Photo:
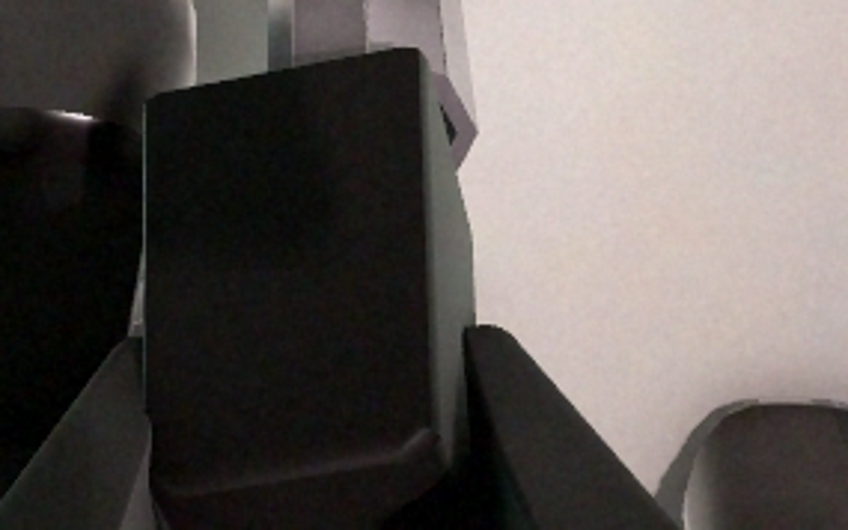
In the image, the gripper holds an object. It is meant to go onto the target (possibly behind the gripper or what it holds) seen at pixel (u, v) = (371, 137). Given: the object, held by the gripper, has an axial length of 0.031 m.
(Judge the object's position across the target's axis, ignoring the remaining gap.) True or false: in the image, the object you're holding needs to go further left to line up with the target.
False
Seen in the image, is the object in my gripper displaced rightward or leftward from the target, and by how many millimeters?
Leftward, 4.2 mm
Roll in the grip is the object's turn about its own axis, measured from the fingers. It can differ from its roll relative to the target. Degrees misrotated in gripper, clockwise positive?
-12°
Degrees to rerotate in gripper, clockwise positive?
+12°
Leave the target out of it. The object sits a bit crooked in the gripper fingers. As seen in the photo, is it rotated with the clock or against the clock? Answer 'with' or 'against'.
against
